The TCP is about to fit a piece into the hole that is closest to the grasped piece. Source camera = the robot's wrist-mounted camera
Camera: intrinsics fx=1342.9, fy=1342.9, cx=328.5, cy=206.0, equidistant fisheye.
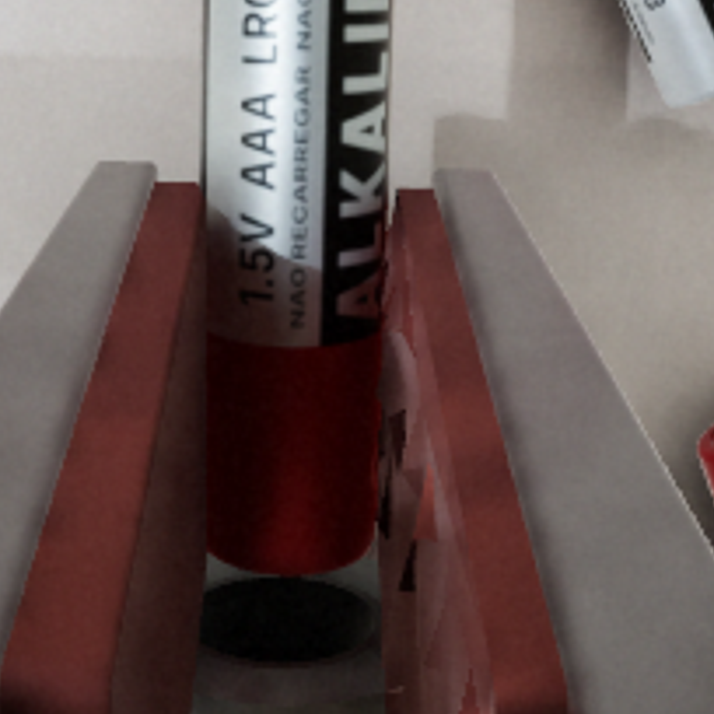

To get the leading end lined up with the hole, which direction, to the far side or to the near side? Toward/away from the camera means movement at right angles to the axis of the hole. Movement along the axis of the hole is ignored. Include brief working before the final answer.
Leading end at (287, 556), hole at (280, 617)
Gap along the axis ≈ 2.9 mm
Pushed straight in, it lands at (286, 600)
Its miss has a component of 16.7 px to the far side
Scale that way ≈ 7.59 px/mm
Offset = 16.7 / 7.59 = 2.2 mm
Answer: near side
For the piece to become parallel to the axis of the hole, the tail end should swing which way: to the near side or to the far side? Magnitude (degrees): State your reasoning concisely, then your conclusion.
If it were straight, the piece would be seen about 65° from end-on
It's seen about 63° from end-on
Its tail end leans 65 - 63 = 2° to the near side, so its leading end points to the far side
Answer: 2° to the far side
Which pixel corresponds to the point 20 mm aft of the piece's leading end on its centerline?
(293, 222)
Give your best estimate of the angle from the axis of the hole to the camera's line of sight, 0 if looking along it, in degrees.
63
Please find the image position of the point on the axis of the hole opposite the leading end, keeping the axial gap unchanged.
(281, 572)
